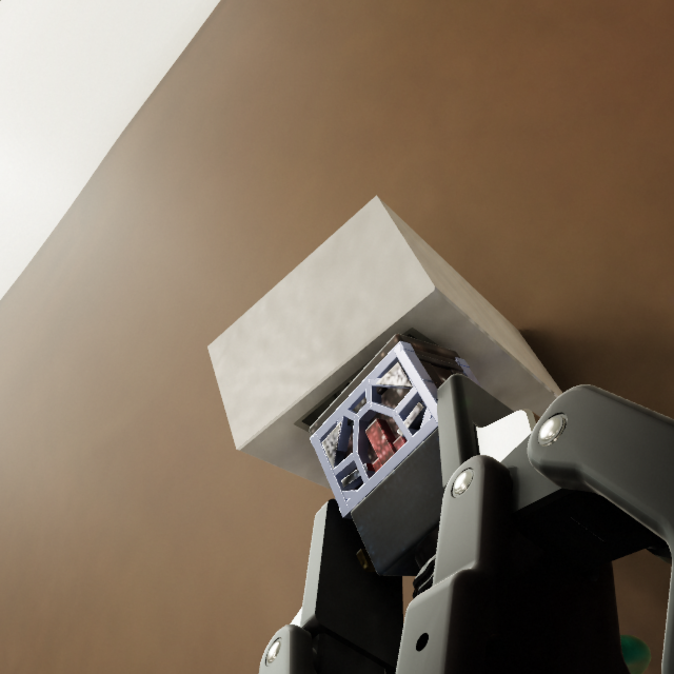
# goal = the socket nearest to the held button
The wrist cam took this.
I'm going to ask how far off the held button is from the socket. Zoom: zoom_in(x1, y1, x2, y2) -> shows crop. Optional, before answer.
zoom_in(200, 260, 520, 580)
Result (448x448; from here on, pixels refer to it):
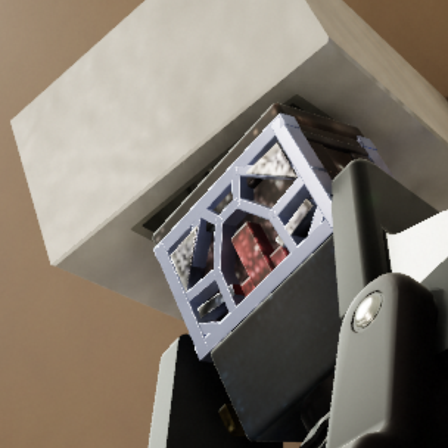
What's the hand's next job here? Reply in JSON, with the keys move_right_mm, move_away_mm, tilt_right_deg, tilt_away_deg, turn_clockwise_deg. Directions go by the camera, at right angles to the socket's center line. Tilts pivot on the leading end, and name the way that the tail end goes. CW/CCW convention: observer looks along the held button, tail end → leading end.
{"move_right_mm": -0.2, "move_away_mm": 7.9, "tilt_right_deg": -3, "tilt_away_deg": -4, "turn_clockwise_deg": 11}
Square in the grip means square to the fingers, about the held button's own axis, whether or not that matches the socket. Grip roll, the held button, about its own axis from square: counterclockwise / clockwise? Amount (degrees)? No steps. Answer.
1 degree clockwise
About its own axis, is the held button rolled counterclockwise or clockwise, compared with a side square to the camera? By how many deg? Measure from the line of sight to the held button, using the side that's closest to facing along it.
29 degrees counterclockwise
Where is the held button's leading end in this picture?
[253, 180]
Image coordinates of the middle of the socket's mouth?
[255, 189]
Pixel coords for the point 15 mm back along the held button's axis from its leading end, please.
[291, 247]
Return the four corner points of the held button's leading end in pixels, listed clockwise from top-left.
[276, 96], [358, 125], [233, 252], [147, 236]
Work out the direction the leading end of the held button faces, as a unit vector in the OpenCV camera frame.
[-0.38, -0.69, 0.61]
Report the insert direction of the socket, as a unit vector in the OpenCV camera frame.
[-0.31, -0.67, 0.67]
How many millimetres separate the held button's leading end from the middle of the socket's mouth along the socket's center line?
4 mm
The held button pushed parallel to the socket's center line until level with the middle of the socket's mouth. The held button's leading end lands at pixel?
[245, 164]
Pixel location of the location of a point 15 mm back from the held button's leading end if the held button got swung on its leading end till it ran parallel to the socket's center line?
[285, 246]
